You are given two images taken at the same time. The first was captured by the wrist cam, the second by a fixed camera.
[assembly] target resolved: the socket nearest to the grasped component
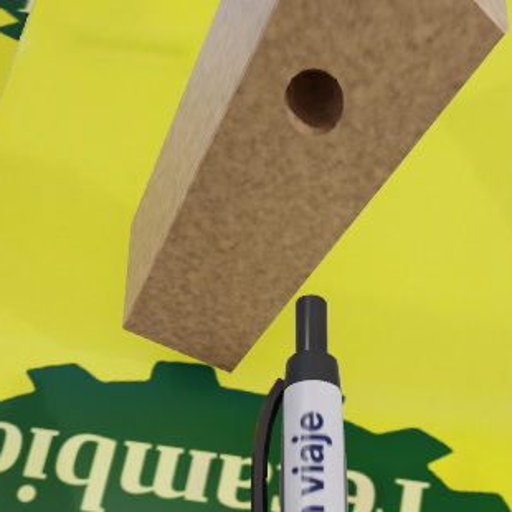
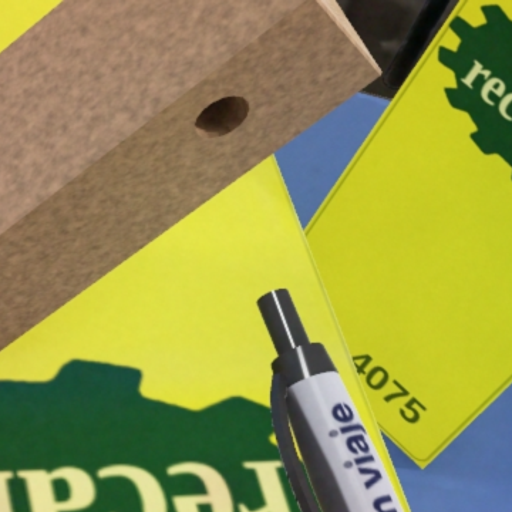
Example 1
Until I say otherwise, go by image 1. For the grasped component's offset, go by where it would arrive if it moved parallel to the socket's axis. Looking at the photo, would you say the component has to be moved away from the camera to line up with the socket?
No
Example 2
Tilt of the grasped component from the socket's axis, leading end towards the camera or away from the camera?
Towards
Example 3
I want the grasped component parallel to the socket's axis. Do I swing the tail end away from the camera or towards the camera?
Towards
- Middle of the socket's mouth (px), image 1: (313, 104)
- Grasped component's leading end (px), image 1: (311, 305)
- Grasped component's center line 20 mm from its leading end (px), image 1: (312, 425)
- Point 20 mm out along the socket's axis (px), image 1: (313, 208)
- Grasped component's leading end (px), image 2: (272, 296)
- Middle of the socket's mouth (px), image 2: (222, 117)
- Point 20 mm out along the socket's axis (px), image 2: (275, 214)
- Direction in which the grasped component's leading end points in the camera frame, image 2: [-0.33, -0.87, 0.36]
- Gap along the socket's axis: 28.8 mm
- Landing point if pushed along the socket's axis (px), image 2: (198, 155)
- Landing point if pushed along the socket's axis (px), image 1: (311, 161)
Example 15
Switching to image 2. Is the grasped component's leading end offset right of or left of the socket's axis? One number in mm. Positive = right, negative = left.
-6.2
